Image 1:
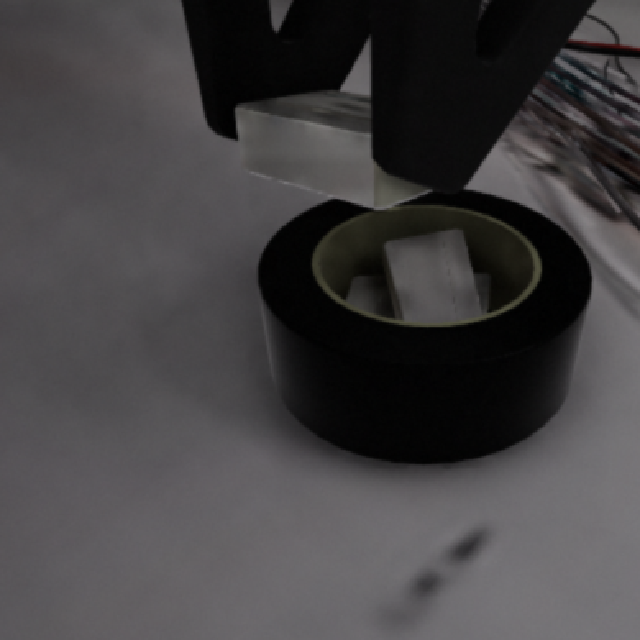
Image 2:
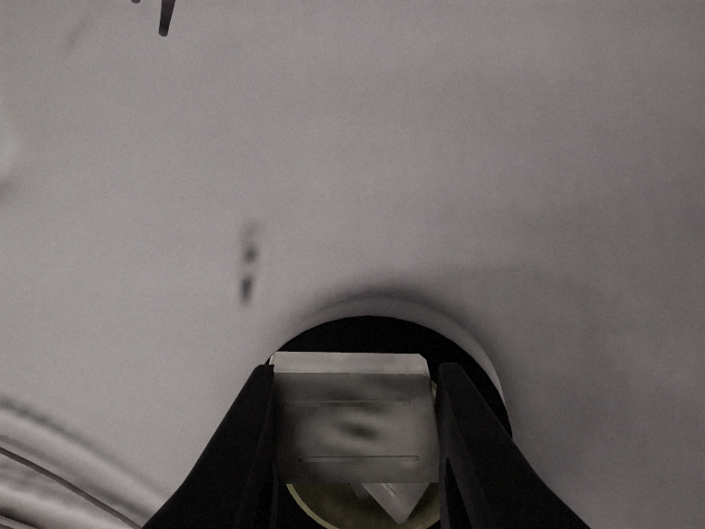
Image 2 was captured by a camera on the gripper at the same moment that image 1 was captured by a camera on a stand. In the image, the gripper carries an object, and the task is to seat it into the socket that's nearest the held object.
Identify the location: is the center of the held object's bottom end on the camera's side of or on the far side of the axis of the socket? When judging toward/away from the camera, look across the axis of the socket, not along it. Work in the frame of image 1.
camera's side
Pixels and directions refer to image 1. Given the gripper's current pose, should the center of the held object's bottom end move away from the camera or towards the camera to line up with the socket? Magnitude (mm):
away, 14.1 mm
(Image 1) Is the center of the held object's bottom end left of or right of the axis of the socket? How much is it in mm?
left, 11.3 mm
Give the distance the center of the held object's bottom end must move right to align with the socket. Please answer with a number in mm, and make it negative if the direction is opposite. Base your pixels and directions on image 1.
11.3
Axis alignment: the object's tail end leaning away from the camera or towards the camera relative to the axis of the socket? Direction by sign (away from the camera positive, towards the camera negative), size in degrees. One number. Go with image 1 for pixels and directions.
10
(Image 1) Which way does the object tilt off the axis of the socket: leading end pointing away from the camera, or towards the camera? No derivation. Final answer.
towards
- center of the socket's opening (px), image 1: (428, 256)
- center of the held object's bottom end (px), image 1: (352, 173)
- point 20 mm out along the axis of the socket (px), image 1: (431, 147)
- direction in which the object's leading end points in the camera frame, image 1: [-0.04, 0.90, 0.43]
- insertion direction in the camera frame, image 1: [-0.06, 0.81, 0.58]
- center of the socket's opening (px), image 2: (372, 452)
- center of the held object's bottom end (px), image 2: (357, 404)
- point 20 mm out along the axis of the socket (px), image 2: (363, 497)
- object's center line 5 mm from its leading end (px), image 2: (357, 418)
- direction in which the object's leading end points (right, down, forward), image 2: [-0.01, -0.29, 0.96]
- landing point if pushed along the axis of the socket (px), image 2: (368, 367)
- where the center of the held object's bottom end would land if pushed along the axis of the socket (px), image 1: (359, 305)
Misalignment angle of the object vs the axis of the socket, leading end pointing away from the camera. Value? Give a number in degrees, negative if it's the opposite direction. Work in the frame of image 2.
-6
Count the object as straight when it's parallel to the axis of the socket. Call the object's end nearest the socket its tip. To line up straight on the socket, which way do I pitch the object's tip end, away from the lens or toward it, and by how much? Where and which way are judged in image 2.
Away from the lens, 6°
